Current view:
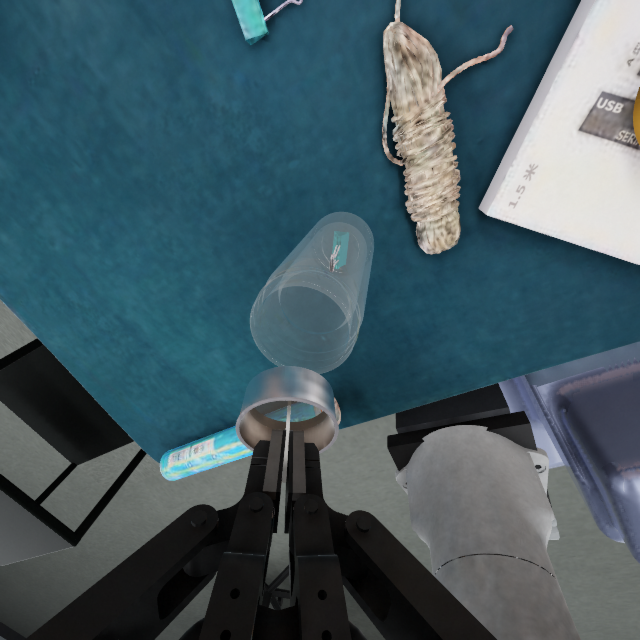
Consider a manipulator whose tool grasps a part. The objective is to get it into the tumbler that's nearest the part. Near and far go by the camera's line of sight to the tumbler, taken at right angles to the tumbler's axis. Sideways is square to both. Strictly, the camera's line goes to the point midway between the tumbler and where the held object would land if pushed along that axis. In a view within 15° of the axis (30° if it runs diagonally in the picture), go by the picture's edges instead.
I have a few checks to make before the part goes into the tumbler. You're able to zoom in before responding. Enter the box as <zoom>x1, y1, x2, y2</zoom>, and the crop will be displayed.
<zoom>110, 230, 460, 580</zoom>
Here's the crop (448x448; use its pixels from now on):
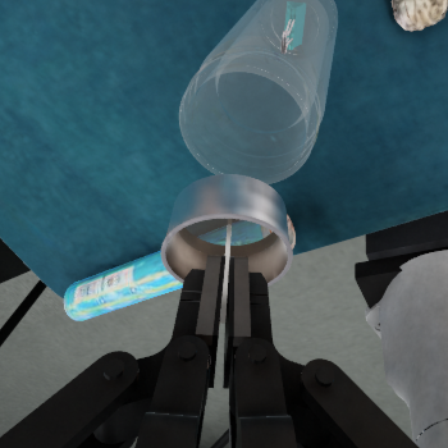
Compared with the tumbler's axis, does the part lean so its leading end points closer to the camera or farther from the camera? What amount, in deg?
5° closer
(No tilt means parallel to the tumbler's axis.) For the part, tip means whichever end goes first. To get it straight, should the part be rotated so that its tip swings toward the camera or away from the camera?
Away from the camera
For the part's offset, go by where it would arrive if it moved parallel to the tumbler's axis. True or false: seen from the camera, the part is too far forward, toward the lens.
False
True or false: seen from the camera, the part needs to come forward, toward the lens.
True
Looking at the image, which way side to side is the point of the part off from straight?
Left
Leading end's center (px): (230, 214)
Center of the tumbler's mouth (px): (244, 129)
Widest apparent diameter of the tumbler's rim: 123 px
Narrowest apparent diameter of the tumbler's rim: 103 px
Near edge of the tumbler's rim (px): (266, 77)
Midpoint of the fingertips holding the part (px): (225, 288)
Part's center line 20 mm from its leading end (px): (227, 254)
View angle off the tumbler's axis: 33°
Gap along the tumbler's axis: 23.8 mm
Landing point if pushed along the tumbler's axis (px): (243, 180)
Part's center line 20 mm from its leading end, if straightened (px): (216, 248)
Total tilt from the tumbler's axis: 15°
